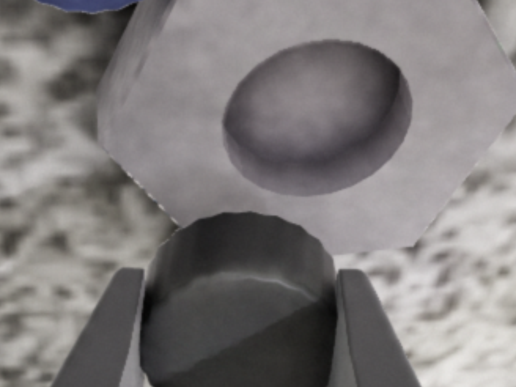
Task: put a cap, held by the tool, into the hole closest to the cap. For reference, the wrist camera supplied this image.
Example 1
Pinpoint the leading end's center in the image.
[242, 286]
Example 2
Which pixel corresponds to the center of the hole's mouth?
[317, 122]
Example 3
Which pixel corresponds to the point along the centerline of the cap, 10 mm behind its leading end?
[240, 338]
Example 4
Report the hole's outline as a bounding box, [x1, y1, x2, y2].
[221, 39, 412, 196]
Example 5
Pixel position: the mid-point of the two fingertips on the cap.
[238, 299]
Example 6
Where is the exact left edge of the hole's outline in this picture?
[222, 144]
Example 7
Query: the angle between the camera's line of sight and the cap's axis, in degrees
38.9°
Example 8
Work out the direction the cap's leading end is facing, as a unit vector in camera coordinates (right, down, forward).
[0.00, -0.62, 0.78]
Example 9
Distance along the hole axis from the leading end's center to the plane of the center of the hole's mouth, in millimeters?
22.8 mm
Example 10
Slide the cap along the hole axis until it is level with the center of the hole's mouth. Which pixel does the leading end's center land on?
[223, 175]
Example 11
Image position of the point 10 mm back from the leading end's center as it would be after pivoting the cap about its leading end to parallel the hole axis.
[251, 343]
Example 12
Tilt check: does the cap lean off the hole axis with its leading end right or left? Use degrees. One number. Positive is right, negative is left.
6.4
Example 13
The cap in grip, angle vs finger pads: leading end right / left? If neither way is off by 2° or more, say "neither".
neither
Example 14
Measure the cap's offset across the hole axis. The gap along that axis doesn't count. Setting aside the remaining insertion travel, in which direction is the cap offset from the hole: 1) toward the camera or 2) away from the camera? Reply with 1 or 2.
2
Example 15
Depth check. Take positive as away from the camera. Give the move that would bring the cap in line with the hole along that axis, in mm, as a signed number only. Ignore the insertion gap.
-5.5
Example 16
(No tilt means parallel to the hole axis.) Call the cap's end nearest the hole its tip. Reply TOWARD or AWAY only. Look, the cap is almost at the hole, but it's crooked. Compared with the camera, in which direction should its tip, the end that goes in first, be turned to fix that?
TOWARD
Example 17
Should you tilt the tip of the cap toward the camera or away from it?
toward
